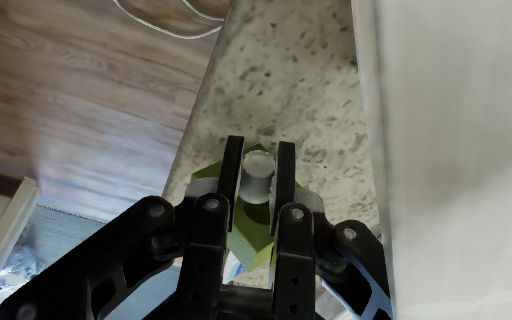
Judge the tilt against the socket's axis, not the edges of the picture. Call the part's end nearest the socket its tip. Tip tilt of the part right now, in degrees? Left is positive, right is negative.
-6.9°

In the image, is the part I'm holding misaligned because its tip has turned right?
Yes

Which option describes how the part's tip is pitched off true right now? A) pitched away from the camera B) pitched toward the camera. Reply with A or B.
A

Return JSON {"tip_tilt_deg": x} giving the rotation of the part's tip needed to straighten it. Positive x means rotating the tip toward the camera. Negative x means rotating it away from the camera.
{"tip_tilt_deg": 6.9}

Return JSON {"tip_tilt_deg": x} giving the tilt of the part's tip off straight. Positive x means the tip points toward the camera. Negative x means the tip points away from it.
{"tip_tilt_deg": -6.9}

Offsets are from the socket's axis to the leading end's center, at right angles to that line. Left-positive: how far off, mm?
6.7 mm
